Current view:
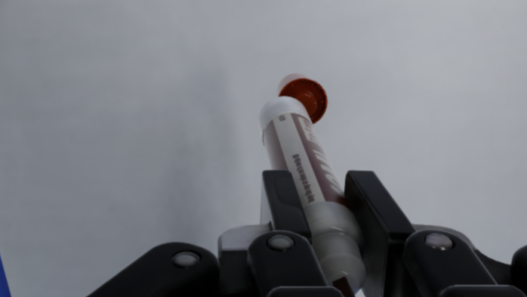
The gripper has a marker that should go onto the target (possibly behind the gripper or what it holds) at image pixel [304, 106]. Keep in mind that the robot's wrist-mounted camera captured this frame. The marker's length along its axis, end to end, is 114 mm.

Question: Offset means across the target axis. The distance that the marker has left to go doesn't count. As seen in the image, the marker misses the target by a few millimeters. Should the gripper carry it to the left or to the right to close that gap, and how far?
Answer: To the right, 7.8 mm
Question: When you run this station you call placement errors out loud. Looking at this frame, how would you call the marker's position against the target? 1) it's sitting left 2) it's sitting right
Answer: 1
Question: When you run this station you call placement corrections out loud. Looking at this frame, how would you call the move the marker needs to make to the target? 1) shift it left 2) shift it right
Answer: 2
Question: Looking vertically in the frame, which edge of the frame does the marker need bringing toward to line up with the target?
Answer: The top edge
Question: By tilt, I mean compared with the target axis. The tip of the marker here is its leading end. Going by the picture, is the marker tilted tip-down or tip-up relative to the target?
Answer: tip-up
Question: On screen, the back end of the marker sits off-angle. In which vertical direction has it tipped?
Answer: Down
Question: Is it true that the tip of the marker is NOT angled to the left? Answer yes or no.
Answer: no
